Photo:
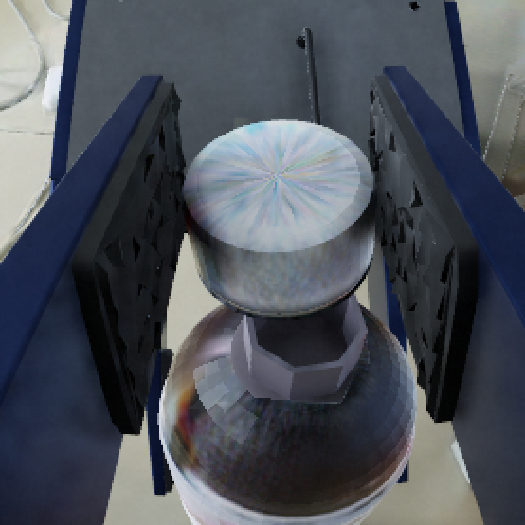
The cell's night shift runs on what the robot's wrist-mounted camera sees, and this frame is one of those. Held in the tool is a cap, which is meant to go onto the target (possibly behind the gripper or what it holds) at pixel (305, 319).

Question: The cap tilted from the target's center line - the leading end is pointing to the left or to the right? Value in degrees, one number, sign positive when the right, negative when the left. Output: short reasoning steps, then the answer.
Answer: Leading end at (283, 247)
10 mm back along its center line: (279, 210)
If it were straight, that would be at (287, 212)
The difference has a component of 7.7 px to the left
At about 5.97 px/mm, that's 7.7 / 5.97 = 1.3 mm
Its top leans asin(1.3 / 10) = 7° that way, so its leading end points to the right
=> 7
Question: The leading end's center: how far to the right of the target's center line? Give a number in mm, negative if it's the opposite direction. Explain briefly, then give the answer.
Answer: Leading end at (283, 247), target at (305, 319)
Gap along the axis ≈ 27.1 mm
Pushed straight on, it lands at (275, 321)
Its miss has a component of 29.7 px to the left
Scale that way ≈ 4.75 px/mm
Offset = 29.7 / 4.75 = 6.3 mm
=> -6.3
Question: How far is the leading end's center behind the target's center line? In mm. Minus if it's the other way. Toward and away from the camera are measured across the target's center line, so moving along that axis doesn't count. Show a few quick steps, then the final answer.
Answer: Leading end at (283, 247), target at (305, 319)
Gap along the axis ≈ 27.1 mm
Pushed straight on, it lands at (275, 321)
Its miss has a component of 5.9 px toward the viewer
Scale that way ≈ 3.9 px/mm
Offset = 5.9 / 3.9 = 1.5 mm
=> -1.5
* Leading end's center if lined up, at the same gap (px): (318, 246)
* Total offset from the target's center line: 6.4 mm
